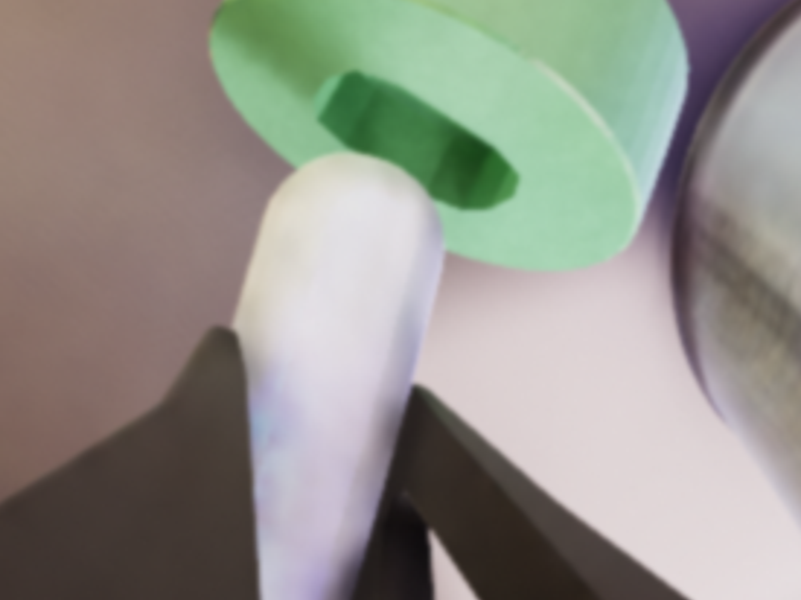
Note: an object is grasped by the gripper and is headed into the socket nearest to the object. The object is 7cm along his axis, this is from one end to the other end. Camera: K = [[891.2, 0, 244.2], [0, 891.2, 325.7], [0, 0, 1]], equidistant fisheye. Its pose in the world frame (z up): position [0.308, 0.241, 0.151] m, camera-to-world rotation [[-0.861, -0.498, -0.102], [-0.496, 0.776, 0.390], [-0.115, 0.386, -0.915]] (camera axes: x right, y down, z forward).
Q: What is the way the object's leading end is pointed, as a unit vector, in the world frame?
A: [0.23, -0.84, -0.49]
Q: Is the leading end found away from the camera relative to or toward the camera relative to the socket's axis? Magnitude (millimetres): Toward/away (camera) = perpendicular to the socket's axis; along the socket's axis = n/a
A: Away, 1 mm
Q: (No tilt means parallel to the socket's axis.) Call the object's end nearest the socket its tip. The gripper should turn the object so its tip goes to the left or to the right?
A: So the tip goes to the right.
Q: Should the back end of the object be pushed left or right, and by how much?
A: Left, 13°
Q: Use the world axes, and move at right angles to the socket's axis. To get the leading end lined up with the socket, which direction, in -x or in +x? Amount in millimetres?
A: -x, 3 mm
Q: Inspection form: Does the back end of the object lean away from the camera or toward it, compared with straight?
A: The back end leans 6° away from the camera.
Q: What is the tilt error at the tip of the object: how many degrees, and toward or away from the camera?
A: 6° toward the camera
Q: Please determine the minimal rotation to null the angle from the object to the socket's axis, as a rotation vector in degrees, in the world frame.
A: [4, 8, -11]
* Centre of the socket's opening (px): (413, 145)
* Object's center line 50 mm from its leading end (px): (268, 545)
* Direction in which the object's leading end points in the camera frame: [0.27, -0.96, 0.10]
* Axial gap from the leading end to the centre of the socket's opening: 5 mm
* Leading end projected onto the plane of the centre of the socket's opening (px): (388, 134)
